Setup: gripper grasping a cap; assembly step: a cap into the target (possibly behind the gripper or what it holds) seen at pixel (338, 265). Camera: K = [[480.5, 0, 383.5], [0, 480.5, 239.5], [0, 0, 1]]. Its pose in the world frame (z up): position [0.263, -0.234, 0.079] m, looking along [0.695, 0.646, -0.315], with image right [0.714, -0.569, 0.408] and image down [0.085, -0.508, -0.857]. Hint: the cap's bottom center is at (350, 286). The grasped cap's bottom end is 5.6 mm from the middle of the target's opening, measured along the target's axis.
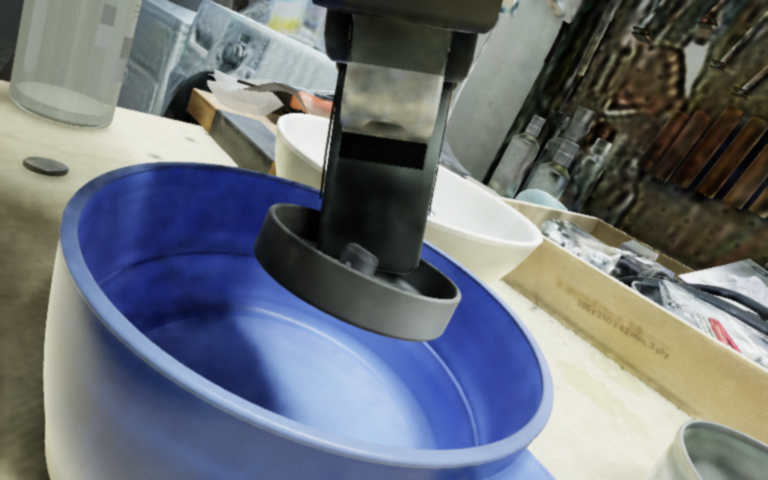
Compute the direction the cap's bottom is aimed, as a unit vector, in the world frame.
[-0.11, -0.10, -0.99]
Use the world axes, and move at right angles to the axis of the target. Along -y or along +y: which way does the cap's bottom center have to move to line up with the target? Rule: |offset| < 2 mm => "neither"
+y
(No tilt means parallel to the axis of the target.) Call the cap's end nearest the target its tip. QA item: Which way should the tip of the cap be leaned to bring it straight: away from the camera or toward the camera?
The tip should be leaned 8° away from the camera.
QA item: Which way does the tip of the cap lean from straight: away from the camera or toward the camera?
The tip leans 8° toward the camera.
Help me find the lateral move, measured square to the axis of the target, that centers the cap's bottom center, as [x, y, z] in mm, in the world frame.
[10.9, 16.8, 0.0]
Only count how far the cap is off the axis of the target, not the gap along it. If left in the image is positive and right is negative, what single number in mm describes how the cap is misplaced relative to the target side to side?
-3.9 mm
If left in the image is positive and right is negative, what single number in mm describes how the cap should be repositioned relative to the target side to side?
+3.9 mm
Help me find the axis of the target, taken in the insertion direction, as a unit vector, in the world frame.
[0.00, 0.00, -1.00]
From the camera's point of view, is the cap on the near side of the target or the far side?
The near side.
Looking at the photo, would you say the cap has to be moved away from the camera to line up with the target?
Yes
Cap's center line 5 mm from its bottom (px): (361, 262)
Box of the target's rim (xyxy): [77, 164, 543, 446]
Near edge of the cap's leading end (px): (337, 321)
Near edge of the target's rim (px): (266, 407)
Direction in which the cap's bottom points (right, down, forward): [-0.43, 0.89, 0.17]
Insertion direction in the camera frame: [-0.41, 0.86, 0.31]
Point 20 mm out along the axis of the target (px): (373, 188)
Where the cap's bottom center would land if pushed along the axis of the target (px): (338, 310)
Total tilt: 8°
